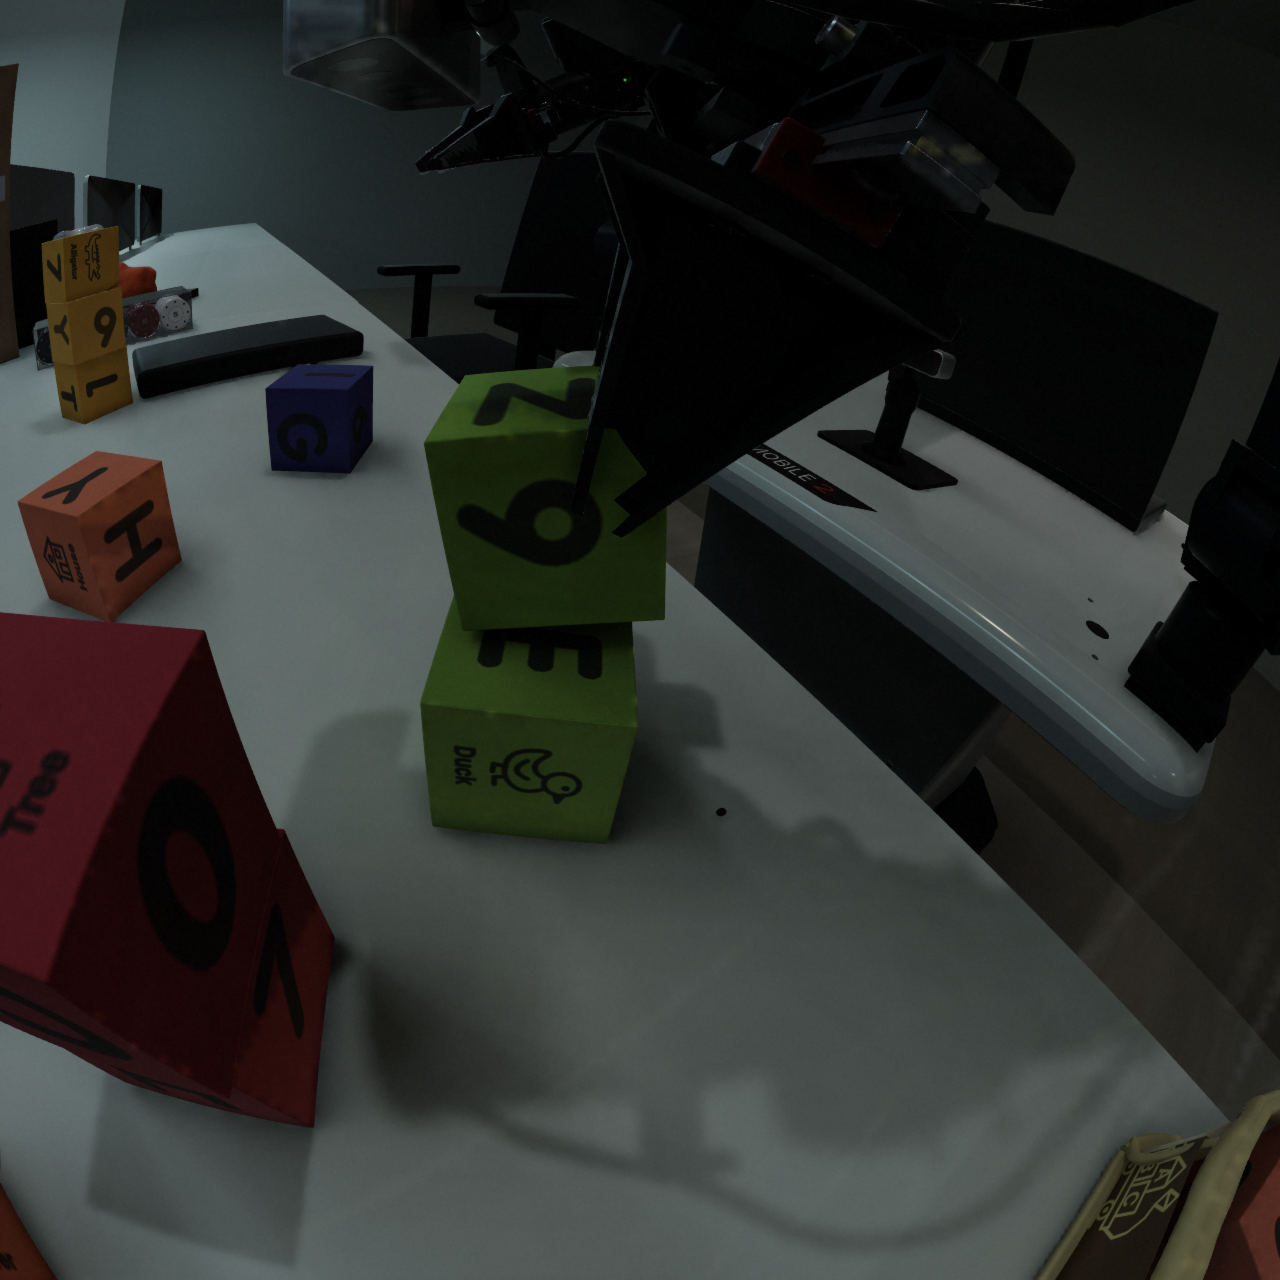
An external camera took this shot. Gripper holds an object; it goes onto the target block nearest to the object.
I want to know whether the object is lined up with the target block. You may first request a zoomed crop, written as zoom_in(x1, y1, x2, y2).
zoom_in(240, 400, 710, 870)
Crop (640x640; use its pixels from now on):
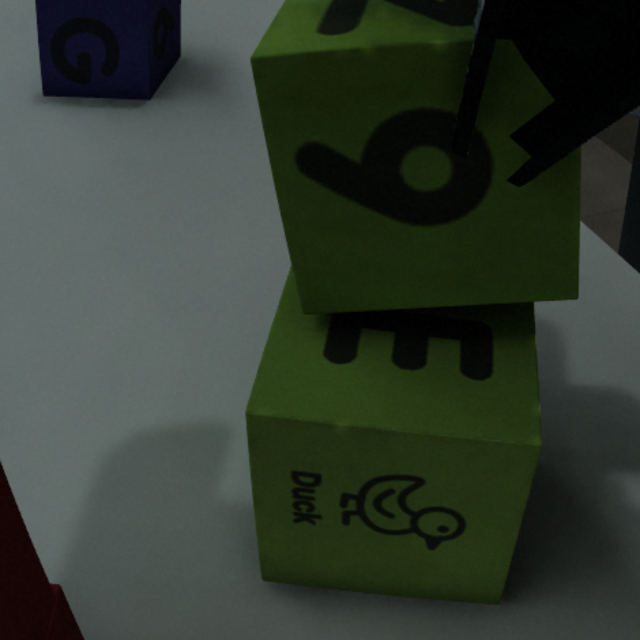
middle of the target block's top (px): (404, 333)
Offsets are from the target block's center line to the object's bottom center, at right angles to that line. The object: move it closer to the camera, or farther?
Closer
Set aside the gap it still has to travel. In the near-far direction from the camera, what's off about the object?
It's too far from the camera.
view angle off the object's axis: 57°
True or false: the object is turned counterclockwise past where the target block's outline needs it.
True
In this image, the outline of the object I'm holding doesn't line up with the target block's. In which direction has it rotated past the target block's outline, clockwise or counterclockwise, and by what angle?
Counterclockwise, 2°.
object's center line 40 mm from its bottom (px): (425, 41)
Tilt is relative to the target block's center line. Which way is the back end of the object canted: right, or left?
It's canted left.
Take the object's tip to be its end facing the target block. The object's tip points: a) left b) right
b
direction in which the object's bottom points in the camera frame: [0.01, 0.77, 0.64]
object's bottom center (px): (442, 230)
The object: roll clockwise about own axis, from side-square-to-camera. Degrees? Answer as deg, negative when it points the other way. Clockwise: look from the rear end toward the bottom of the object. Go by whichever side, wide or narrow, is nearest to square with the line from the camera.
4
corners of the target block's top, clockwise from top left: (297, 242), (534, 272), (542, 446), (241, 410)
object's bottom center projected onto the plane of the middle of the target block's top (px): (437, 266)
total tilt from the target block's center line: 11°
